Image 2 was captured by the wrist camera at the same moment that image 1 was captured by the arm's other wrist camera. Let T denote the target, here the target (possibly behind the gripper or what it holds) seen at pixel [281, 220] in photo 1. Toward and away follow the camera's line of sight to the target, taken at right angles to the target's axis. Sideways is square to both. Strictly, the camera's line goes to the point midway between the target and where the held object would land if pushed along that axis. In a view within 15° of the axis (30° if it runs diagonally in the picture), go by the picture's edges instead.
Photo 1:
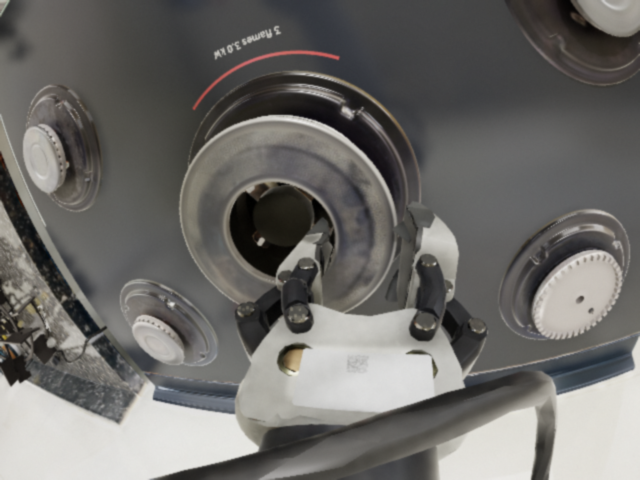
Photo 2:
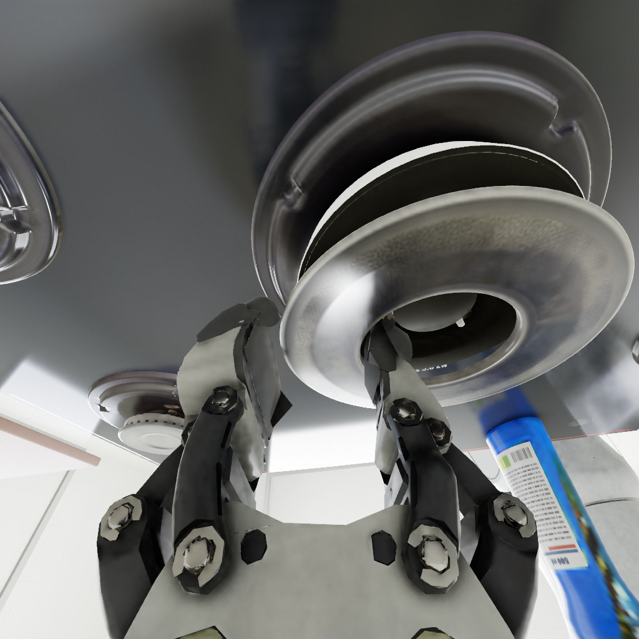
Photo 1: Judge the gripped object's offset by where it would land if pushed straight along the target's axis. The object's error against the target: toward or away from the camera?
Toward

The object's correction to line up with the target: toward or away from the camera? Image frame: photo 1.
Away

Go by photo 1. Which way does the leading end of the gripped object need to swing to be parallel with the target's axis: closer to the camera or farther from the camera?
closer

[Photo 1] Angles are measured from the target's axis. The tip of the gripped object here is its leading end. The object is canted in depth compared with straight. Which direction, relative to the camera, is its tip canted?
Away from the camera
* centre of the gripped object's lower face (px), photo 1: (280, 233)
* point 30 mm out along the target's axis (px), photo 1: (266, 244)
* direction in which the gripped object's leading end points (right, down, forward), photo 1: [0.16, -0.47, 0.87]
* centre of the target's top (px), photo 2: (434, 304)
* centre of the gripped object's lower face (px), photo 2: (433, 340)
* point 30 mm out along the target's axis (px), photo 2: (456, 353)
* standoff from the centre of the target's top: 20 mm
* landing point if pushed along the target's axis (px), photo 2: (420, 308)
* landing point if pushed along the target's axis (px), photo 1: (289, 217)
